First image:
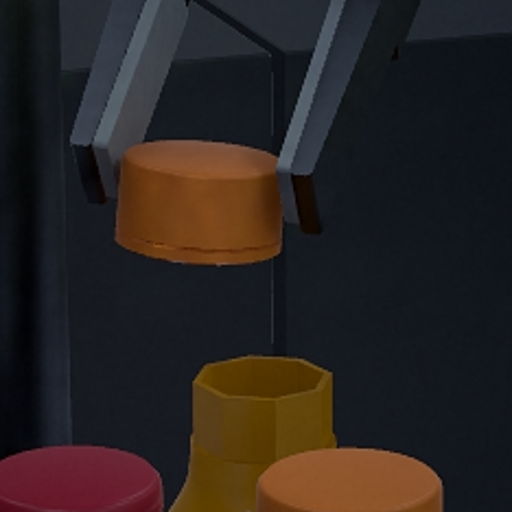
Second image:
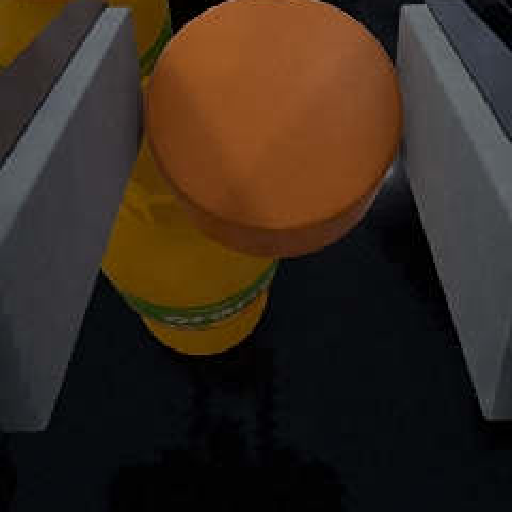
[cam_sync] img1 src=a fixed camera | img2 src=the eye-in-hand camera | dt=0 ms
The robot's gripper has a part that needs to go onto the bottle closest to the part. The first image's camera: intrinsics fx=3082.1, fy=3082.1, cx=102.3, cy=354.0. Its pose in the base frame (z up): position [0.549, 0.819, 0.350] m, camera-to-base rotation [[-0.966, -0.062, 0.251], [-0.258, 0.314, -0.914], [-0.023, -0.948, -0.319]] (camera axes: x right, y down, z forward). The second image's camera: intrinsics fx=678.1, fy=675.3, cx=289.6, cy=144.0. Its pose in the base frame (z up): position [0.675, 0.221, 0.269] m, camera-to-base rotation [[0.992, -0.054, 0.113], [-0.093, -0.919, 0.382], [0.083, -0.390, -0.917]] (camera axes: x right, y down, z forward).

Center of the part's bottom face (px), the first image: (197, 245)
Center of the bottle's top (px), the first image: (262, 377)
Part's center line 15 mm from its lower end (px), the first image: (203, 170)
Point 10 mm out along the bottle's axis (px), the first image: (262, 328)
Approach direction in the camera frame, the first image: [0.02, 0.95, 0.32]
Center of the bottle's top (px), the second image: (175, 136)
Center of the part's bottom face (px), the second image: (274, 148)
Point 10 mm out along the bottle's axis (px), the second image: (171, 112)
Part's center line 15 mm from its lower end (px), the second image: (274, 111)
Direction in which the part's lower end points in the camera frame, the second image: [-0.02, 0.32, 0.95]
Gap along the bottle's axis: 21.9 mm
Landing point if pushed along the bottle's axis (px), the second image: (266, 196)
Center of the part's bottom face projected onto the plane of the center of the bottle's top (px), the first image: (199, 352)
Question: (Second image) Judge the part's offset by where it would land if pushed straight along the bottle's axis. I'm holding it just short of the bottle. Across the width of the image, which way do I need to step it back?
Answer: To the left.
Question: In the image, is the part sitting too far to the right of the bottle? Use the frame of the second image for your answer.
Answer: Yes
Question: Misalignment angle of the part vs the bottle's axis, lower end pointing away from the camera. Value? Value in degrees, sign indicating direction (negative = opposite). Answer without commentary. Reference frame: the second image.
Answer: +4
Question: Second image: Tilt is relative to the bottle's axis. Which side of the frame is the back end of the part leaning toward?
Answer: Left
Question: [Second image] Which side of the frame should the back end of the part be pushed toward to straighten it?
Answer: Right
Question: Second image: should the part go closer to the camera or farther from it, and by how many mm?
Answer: farther from the camera, 12.0 mm
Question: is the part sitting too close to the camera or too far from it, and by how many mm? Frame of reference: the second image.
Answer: too close to the camera, 12.0 mm
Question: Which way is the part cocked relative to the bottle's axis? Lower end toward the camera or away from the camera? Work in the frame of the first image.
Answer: Toward
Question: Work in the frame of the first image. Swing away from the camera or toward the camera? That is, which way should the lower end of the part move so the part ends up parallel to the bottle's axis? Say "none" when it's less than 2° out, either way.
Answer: Away
